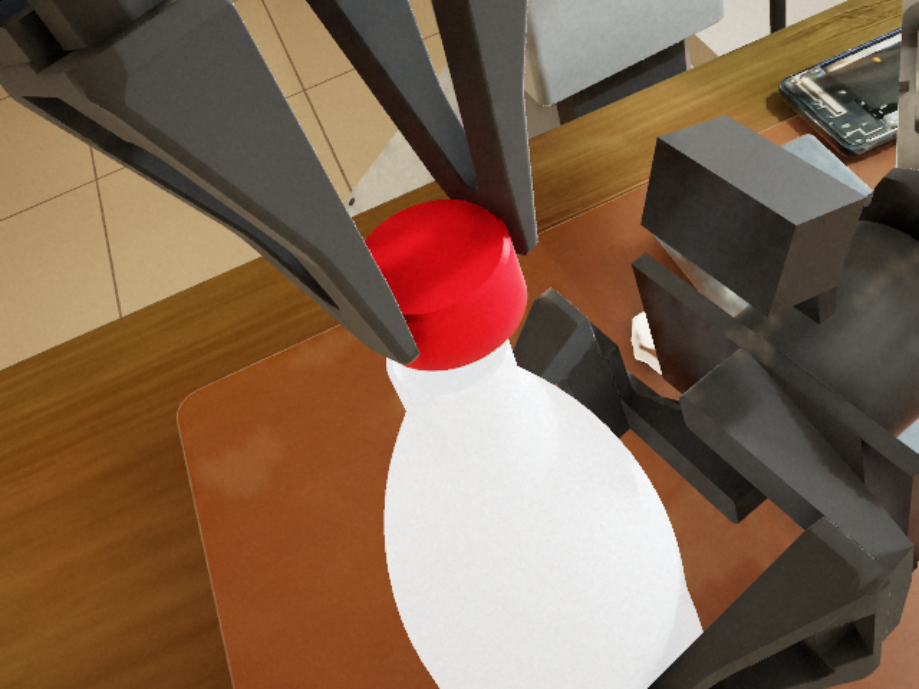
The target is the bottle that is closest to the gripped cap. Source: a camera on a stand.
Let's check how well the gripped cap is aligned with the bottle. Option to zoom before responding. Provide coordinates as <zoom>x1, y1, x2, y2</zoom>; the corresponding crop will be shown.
<zoom>330, 250, 560, 480</zoom>
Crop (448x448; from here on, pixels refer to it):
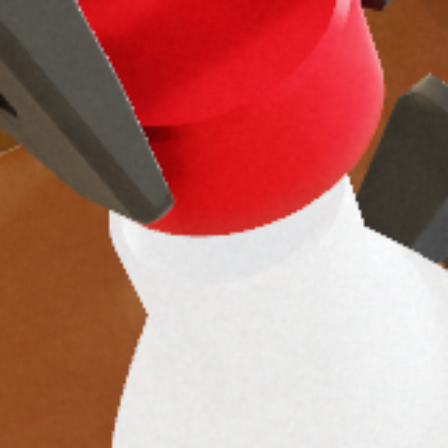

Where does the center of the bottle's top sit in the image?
[225, 195]

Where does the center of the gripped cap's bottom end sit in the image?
[232, 114]

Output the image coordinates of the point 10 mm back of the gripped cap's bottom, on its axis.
[205, 47]

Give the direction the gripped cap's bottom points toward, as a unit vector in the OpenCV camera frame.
[0.25, 0.62, 0.75]

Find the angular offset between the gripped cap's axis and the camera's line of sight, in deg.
44

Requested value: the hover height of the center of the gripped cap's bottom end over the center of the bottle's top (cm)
0.63

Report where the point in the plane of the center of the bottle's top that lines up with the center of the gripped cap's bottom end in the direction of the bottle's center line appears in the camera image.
[247, 154]

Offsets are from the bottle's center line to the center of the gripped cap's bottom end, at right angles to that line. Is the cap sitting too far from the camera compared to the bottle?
Yes

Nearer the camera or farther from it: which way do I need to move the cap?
Nearer the camera.

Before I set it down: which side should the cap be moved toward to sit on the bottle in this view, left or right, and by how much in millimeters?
Left, 3.5 millimeters

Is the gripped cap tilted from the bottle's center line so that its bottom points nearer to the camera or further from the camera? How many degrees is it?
0°

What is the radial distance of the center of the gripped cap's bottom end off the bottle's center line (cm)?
0.54
